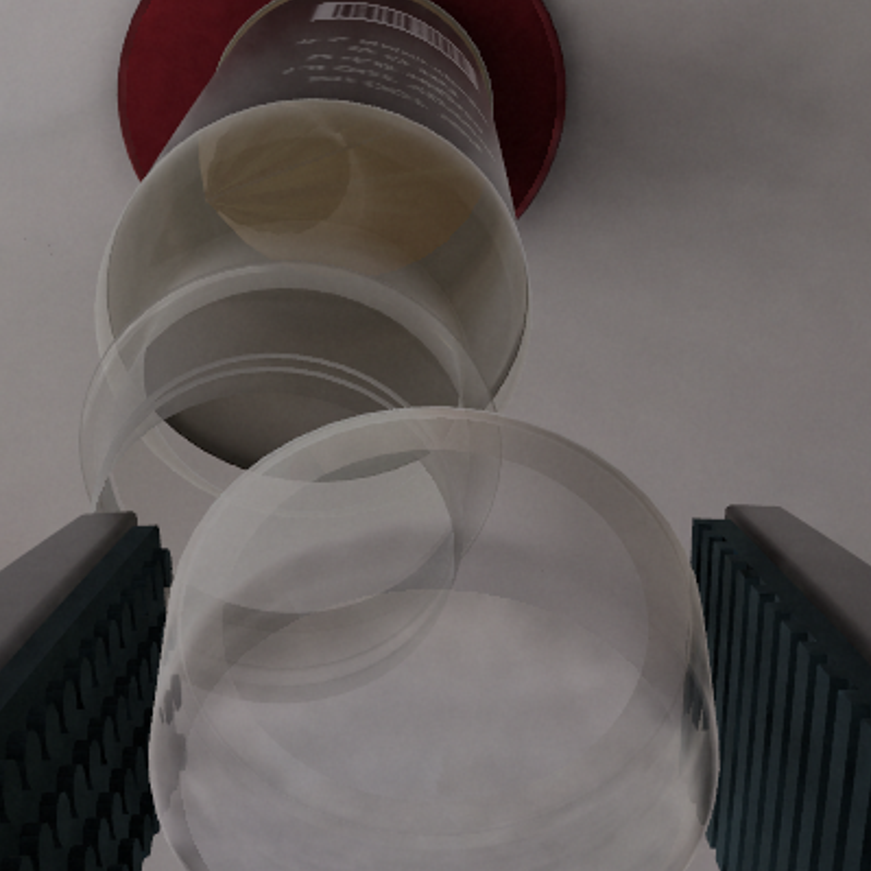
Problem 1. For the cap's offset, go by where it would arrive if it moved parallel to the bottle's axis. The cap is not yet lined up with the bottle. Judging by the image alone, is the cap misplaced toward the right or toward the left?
Toward the right

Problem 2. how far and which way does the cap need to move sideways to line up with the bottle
14 mm left

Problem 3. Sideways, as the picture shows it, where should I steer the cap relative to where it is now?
Further left

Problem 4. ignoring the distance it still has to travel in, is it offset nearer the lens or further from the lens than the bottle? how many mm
nearer the lens, 1 mm

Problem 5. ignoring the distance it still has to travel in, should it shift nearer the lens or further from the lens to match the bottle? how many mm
further from the lens, 1 mm
